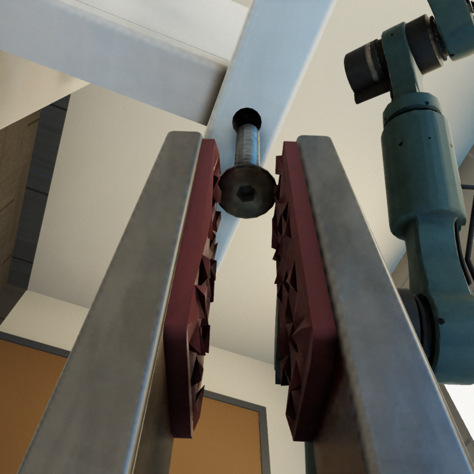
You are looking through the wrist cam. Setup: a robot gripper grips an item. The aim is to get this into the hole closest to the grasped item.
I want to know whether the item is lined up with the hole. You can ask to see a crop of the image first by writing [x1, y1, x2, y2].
[180, 90, 310, 220]
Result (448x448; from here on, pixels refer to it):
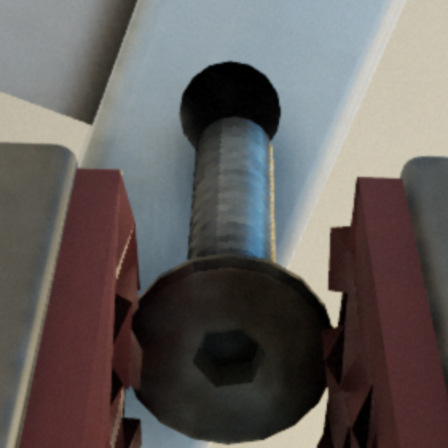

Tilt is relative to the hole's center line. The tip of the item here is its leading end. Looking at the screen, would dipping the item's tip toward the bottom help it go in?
Yes

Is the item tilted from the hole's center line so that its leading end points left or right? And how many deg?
Right, 0.9°

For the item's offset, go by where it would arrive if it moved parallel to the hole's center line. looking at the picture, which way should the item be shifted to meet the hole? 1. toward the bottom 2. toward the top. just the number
2

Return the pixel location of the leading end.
(234, 150)

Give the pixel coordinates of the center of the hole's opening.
(229, 112)

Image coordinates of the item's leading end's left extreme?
(195, 150)

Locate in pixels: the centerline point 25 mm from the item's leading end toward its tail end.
(229, 349)

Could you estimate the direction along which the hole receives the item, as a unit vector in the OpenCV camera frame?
[0.01, -0.48, 0.88]

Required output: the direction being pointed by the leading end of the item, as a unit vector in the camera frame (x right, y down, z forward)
[0.03, -0.58, 0.82]

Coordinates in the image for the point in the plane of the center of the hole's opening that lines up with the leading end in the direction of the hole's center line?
(233, 136)

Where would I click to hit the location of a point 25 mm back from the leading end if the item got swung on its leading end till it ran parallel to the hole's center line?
(238, 297)

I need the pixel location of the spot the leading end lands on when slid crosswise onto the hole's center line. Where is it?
(230, 126)
